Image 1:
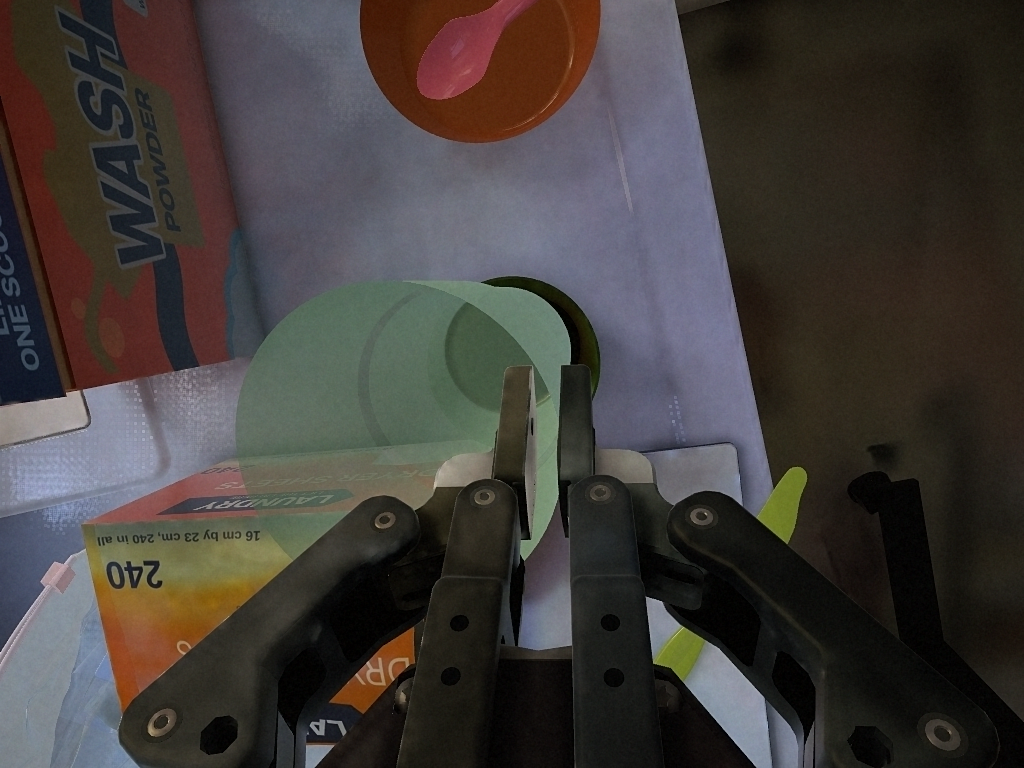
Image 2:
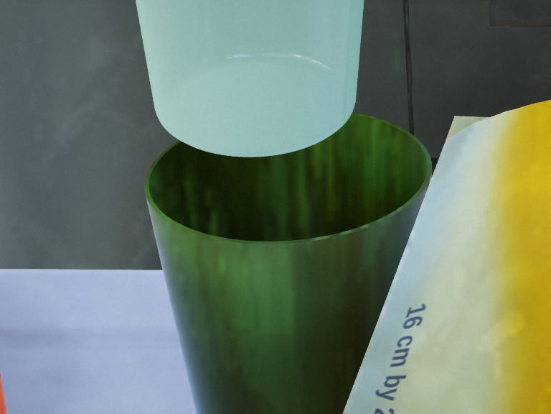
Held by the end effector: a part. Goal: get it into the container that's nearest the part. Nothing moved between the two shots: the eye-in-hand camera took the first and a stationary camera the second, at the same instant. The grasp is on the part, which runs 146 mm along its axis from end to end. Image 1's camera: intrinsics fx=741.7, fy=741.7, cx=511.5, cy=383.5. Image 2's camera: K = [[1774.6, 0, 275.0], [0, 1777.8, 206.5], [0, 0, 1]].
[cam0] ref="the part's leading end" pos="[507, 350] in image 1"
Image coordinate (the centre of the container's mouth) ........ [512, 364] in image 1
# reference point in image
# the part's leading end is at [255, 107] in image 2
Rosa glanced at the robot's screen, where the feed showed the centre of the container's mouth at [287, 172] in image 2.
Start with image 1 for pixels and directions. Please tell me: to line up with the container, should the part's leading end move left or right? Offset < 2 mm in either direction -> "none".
none

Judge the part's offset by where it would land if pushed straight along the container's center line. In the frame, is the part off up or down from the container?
up

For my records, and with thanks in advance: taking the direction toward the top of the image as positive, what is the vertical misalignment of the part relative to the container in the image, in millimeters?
+7.6 mm

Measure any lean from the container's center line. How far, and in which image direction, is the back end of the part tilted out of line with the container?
4.4° to the left

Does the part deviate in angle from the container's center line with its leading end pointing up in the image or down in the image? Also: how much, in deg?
Up, 4.6 degrees
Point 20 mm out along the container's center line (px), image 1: [508, 369]
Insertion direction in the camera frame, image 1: [0.10, -0.12, 0.99]
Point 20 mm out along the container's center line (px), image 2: [281, 105]
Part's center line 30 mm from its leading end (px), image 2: [250, 6]
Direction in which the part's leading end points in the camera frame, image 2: [0.03, 0.83, 0.56]
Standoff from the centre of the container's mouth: 18.7 mm
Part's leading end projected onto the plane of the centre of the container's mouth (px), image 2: [261, 169]
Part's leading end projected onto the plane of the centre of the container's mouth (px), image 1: [512, 347]
